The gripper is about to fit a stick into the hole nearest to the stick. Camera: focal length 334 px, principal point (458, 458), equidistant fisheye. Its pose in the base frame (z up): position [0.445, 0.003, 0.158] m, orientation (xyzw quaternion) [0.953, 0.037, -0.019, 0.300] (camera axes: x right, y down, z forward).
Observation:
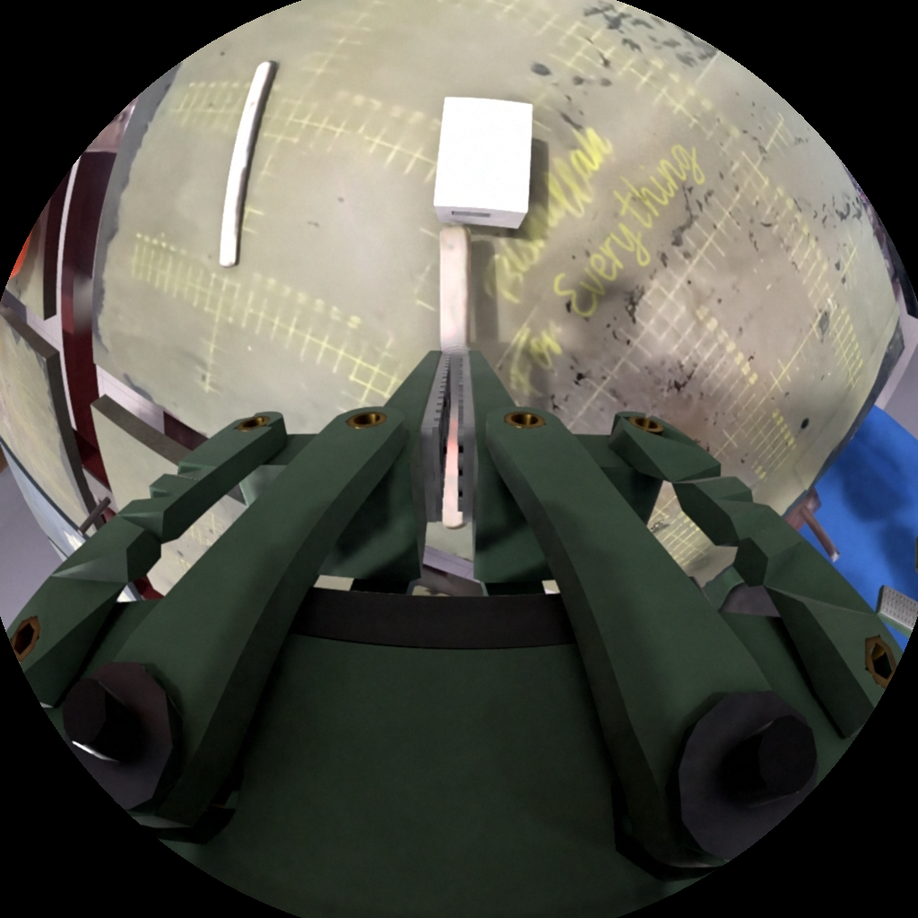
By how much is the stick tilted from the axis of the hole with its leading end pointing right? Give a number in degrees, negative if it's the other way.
-3.8

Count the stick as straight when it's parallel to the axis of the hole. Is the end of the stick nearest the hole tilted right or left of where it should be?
left

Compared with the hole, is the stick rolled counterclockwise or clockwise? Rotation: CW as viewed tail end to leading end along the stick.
Clockwise

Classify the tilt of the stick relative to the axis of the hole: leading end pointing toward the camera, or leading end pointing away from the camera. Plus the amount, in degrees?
0.0°

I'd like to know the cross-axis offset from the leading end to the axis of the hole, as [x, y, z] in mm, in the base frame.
[5.6, 1.5, 7.4]

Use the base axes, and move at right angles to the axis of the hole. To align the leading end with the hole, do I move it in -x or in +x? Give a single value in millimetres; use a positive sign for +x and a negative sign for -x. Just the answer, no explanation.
+5.6

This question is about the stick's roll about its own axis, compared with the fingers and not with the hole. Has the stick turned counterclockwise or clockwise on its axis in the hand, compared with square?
Clockwise

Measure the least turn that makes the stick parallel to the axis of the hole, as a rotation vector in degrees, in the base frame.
[0, -1, -4]

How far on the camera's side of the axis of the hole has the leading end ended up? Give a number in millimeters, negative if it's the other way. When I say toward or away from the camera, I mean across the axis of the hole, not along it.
-7.9

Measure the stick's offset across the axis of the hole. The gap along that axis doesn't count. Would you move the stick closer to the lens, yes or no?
Yes

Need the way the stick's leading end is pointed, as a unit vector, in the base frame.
[-0.07, 0.98, -0.20]
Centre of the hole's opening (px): (471, 214)
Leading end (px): (455, 224)
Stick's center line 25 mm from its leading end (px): (455, 289)
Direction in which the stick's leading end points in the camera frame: [0.00, -0.92, -0.40]
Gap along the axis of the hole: 2.2 mm
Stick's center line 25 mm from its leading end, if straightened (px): (450, 289)
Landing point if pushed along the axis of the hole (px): (456, 219)
